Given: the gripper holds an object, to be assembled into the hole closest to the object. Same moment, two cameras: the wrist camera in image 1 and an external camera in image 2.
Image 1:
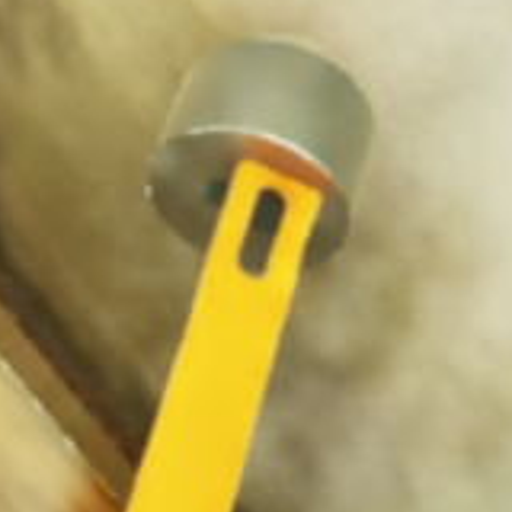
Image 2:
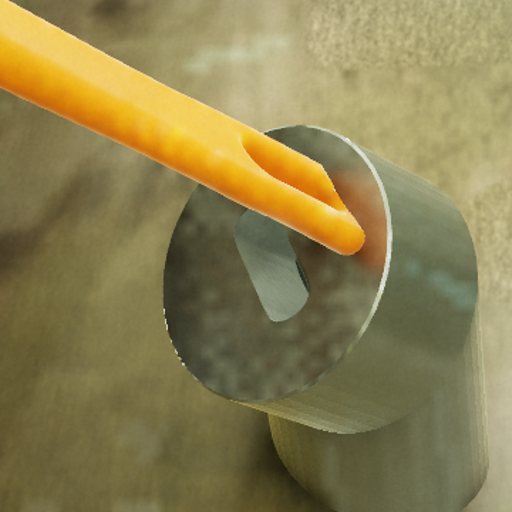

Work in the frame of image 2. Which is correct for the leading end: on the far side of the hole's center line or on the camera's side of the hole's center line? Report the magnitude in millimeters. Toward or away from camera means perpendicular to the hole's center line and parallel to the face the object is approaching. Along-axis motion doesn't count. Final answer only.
camera's side, 11.1 mm
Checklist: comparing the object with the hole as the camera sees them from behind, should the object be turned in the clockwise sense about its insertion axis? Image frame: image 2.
Yes
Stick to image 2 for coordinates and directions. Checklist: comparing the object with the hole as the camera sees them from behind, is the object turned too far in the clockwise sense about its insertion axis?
No
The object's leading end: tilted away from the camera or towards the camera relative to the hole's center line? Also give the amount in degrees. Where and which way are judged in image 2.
away, 1°
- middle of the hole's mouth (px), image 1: (246, 208)
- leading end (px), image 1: (280, 178)
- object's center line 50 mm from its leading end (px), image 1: (227, 348)
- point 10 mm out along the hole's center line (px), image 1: (236, 238)
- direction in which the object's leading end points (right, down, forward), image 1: [0.28, -0.87, 0.41]
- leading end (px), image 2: (336, 212)
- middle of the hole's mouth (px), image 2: (270, 261)
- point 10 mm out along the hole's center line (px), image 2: (238, 247)
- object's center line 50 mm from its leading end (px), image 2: (169, 132)
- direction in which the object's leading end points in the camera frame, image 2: [0.61, 0.27, 0.75]
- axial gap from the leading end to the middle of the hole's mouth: 1.0 mm
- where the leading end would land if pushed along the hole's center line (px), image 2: (339, 214)
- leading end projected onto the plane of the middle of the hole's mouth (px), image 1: (281, 175)
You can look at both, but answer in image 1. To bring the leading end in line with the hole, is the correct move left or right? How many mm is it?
left, 5.8 mm
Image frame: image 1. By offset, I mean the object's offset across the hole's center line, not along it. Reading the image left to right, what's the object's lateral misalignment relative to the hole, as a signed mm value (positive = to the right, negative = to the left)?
+5.8 mm
